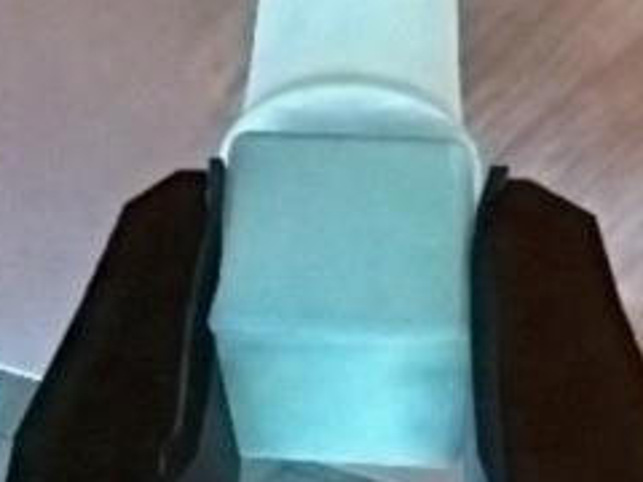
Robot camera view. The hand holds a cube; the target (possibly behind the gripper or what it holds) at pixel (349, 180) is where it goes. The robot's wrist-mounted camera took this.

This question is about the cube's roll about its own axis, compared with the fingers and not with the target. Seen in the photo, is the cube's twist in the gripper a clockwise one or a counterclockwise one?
It's a clockwise twist.
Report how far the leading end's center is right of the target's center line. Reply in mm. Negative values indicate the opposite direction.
0.2
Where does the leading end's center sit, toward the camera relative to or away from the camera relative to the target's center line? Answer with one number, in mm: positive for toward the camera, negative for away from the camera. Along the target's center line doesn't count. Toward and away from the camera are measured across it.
1.9
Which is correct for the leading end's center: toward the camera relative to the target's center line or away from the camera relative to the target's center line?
toward
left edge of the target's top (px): (217, 173)
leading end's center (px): (349, 200)
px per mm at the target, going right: 8.9
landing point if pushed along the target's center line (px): (351, 170)
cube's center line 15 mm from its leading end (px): (344, 319)
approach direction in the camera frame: [0.08, -0.73, 0.68]
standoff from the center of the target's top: 4.0 mm
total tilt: 1°
